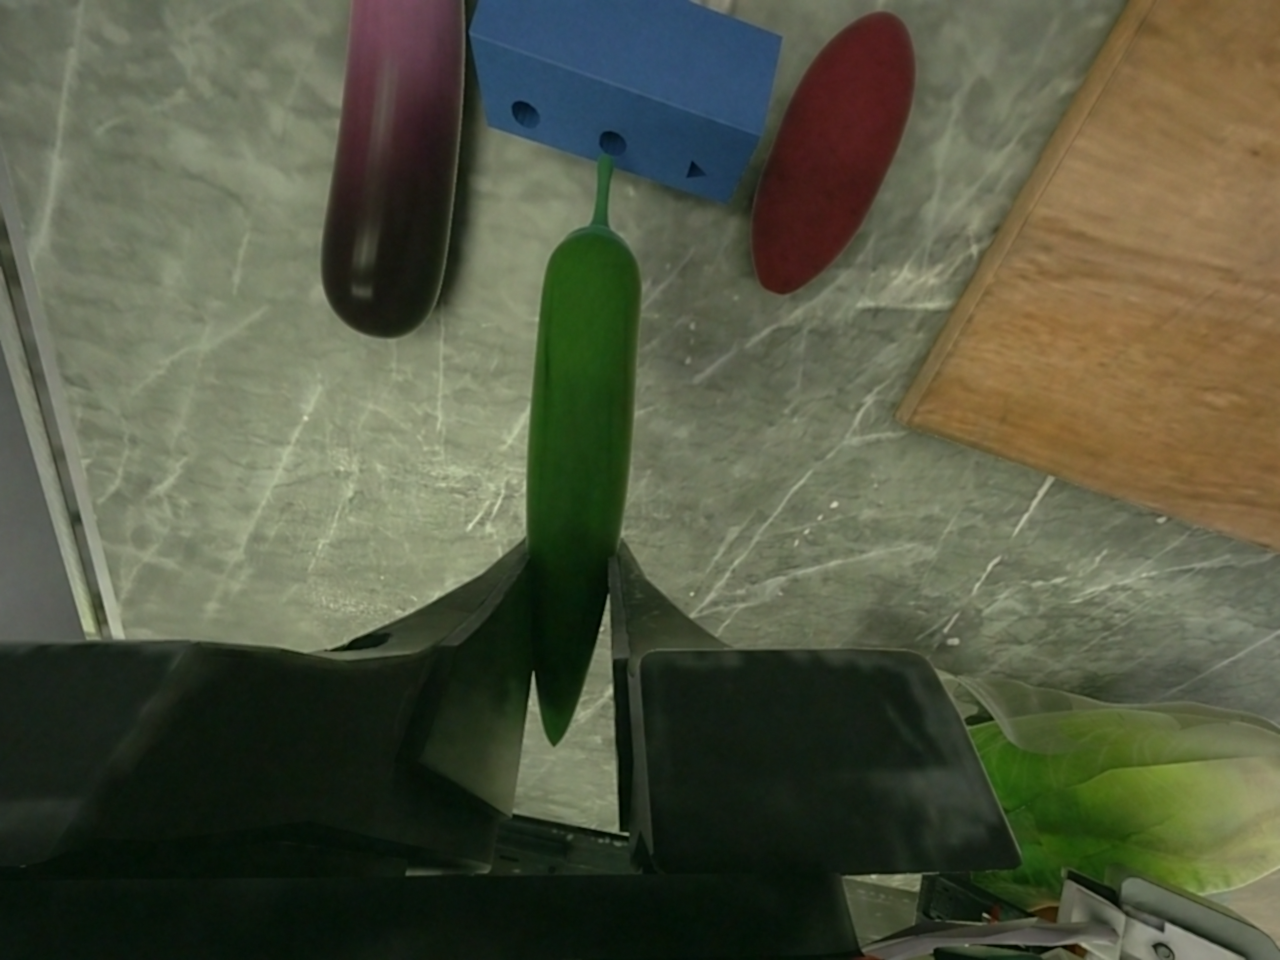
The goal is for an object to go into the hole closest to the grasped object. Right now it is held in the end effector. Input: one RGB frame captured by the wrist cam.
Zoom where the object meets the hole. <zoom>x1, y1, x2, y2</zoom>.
<zoom>480, 70, 670, 260</zoom>
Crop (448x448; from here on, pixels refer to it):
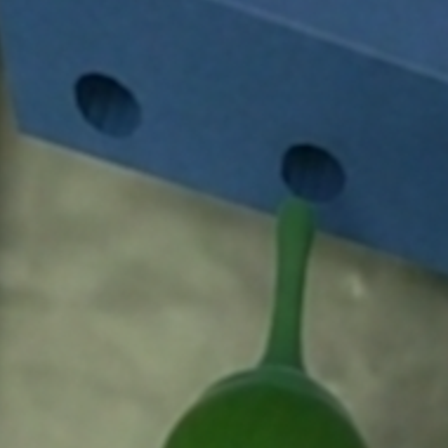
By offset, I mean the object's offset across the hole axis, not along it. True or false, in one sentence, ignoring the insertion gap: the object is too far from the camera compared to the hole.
False, it is not too far from the camera.
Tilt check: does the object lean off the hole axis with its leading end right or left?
left
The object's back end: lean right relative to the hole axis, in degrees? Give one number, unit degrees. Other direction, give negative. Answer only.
9
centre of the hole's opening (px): (312,174)
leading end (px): (296,210)
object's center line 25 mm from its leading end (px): (281,402)
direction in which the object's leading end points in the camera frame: [0.07, -0.99, 0.10]
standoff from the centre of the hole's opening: 8.6 mm
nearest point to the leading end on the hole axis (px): (297,234)
